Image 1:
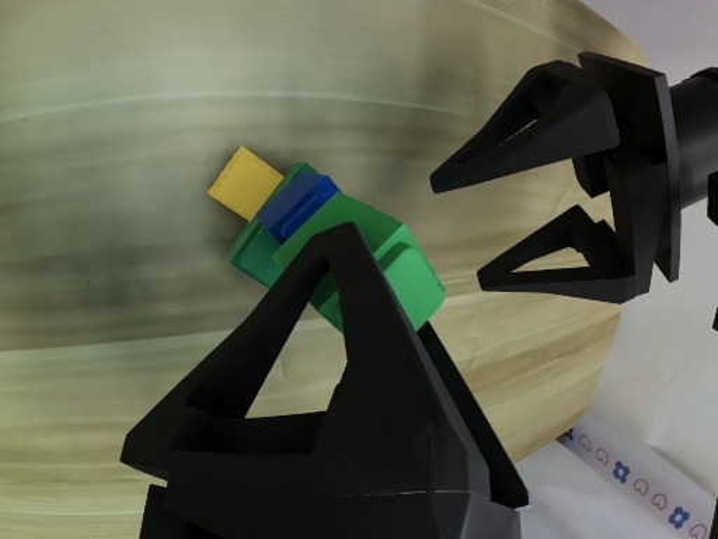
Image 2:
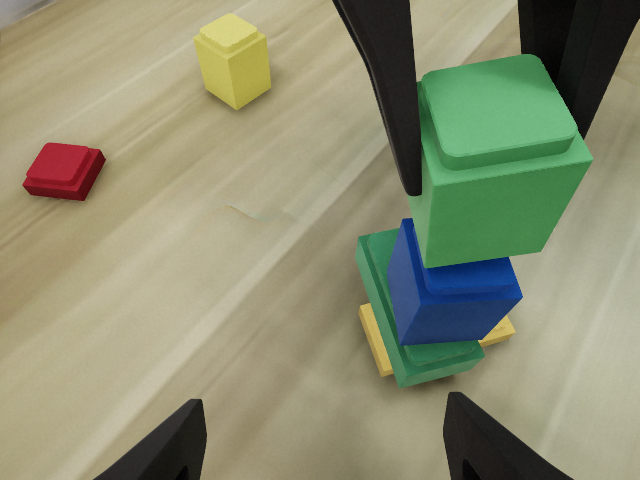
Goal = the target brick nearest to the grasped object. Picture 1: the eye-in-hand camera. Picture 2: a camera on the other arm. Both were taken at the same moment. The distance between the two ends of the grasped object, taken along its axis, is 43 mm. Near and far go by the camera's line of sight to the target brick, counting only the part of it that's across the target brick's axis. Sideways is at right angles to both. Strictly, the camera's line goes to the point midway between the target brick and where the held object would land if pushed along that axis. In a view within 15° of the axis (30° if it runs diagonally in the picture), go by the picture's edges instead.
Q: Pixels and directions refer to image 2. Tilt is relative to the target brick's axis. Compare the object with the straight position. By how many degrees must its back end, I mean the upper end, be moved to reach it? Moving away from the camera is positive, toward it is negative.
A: +6°

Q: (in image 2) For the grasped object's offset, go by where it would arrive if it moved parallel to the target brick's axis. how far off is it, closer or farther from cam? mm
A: farther, 3.1 mm

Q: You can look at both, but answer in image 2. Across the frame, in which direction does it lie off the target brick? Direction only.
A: left

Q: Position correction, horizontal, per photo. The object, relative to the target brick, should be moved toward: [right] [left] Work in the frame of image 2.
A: Right

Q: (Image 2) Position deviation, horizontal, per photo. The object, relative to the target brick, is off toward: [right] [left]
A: Left

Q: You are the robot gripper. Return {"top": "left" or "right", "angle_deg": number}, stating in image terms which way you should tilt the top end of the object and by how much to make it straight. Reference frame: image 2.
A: {"top": "right", "angle_deg": 7}

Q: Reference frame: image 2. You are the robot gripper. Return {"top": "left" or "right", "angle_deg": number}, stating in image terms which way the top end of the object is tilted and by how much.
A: {"top": "left", "angle_deg": 7}
